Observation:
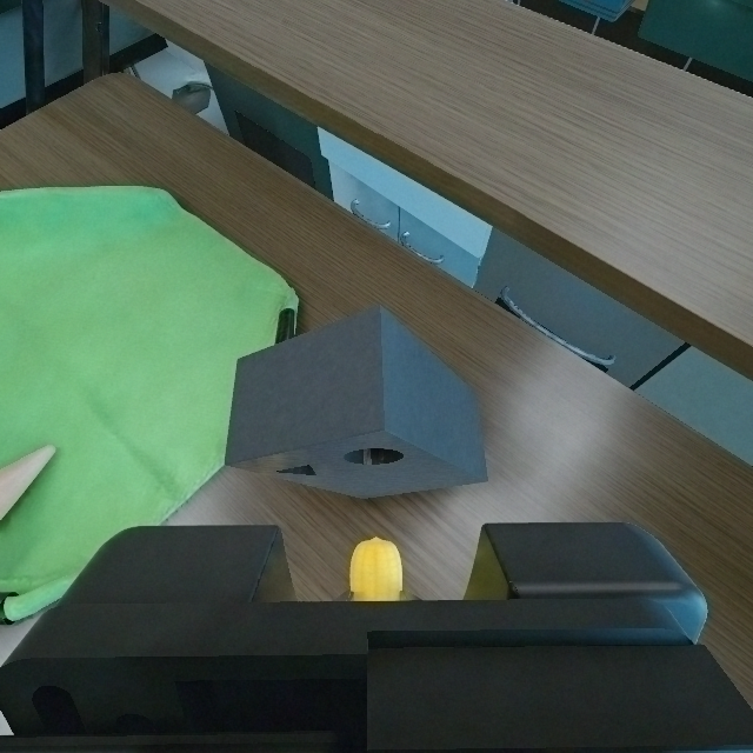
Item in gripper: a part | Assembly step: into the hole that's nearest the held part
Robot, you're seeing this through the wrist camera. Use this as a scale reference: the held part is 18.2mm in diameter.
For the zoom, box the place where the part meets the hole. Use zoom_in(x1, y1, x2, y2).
zoom_in(270, 400, 500, 630)
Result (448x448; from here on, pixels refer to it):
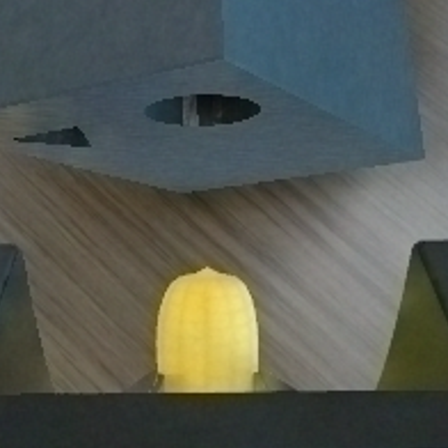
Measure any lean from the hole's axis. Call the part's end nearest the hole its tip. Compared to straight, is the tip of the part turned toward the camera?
Yes
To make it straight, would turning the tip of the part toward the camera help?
No
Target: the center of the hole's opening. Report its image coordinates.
(202, 111)
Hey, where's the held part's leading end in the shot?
(206, 266)
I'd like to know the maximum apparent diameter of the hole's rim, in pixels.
116
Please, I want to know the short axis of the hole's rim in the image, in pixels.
31
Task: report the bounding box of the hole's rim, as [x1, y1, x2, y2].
[143, 94, 260, 125]
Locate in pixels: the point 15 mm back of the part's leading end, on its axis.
(207, 356)
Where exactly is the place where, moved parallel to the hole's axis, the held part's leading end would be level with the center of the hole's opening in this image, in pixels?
(203, 115)
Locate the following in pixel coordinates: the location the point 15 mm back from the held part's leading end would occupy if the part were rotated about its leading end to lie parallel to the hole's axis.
(208, 358)
